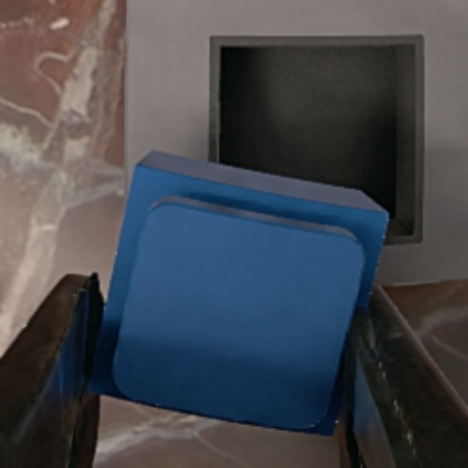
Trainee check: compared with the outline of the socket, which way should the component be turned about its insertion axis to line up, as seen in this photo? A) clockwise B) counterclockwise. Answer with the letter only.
B
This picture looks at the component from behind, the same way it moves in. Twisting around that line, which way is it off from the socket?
Clockwise.
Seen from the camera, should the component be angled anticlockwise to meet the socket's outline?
Yes
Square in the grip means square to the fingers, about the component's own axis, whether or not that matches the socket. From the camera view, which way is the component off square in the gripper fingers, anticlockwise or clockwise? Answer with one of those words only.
clockwise
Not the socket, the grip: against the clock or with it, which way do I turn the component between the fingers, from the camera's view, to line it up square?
against
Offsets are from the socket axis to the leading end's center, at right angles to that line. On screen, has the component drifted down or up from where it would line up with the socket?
Down
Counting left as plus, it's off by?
13.9 mm
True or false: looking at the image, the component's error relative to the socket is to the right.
False
